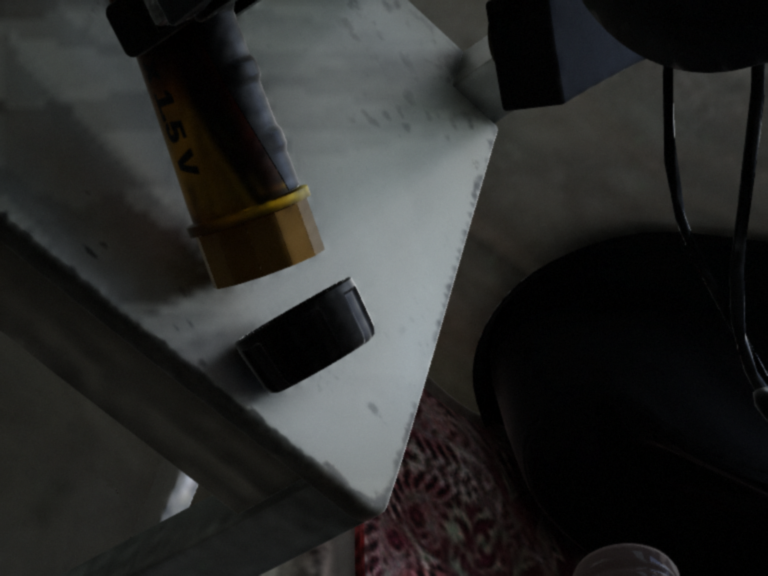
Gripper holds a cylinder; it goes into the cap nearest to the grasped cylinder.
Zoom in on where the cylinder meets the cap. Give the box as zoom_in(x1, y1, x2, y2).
zoom_in(70, 0, 480, 410)
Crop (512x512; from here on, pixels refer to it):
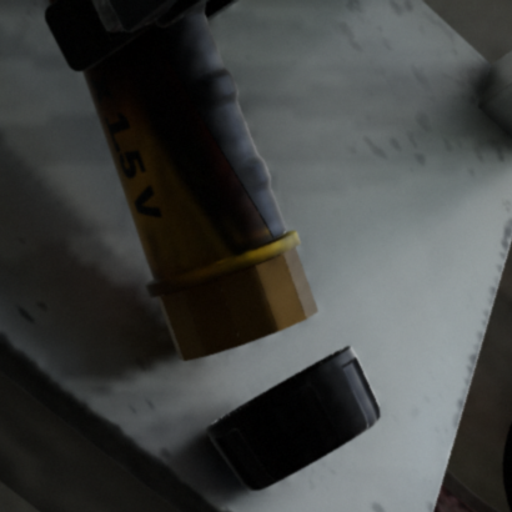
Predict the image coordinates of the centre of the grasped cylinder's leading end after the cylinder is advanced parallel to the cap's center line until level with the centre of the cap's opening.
[277, 385]
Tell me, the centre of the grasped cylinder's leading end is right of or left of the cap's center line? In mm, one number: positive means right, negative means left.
0
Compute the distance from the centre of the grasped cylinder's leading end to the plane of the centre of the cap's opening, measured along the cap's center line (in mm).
18 mm
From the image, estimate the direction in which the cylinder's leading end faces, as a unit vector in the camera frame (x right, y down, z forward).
[0.33, 0.93, 0.12]
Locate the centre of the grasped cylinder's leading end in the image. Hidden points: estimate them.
[248, 335]
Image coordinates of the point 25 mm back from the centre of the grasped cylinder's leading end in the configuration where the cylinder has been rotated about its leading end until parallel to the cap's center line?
[208, 266]
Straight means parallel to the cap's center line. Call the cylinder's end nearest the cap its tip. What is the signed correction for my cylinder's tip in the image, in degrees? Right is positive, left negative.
10°
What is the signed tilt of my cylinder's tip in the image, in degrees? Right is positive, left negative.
-10°
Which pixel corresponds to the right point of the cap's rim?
[343, 348]
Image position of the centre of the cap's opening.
[277, 386]
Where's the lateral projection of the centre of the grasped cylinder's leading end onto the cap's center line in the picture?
[248, 335]
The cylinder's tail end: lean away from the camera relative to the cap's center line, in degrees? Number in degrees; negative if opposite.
-6
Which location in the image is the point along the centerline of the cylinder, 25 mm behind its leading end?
[221, 260]
